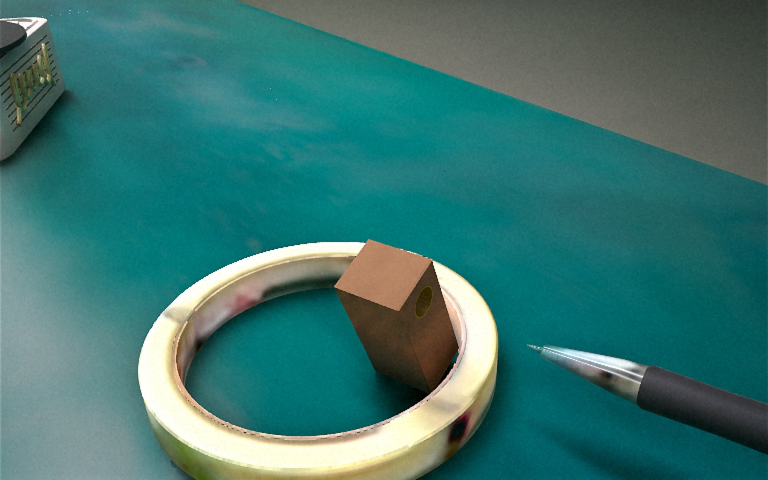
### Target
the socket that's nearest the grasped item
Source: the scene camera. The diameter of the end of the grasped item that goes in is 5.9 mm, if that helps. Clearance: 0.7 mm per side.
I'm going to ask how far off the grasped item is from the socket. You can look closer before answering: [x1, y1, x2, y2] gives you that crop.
[370, 110, 710, 450]
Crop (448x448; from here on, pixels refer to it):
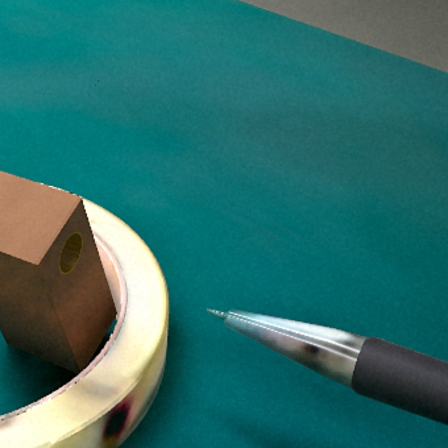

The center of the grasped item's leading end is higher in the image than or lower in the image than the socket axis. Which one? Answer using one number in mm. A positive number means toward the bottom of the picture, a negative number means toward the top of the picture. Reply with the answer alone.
1.2

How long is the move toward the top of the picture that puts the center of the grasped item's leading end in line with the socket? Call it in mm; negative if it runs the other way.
1.2

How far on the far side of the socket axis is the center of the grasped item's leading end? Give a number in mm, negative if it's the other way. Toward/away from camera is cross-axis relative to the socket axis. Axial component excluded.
8.7

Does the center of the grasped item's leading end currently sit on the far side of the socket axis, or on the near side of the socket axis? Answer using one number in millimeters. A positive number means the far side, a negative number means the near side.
8.7

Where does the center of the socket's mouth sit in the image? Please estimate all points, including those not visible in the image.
[70, 253]

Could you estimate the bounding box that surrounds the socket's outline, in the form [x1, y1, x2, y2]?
[59, 233, 81, 272]

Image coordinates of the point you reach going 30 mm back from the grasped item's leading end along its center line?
[385, 372]

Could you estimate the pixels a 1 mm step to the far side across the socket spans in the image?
2.4

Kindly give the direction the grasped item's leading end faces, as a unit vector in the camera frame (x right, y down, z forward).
[-0.82, -0.25, 0.51]

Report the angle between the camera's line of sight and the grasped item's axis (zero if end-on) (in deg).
73°

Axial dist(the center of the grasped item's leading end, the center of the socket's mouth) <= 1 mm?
no

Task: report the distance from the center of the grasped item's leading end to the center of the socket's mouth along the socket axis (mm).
24.3 mm

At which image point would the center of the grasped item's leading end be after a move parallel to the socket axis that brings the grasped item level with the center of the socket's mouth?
[87, 266]
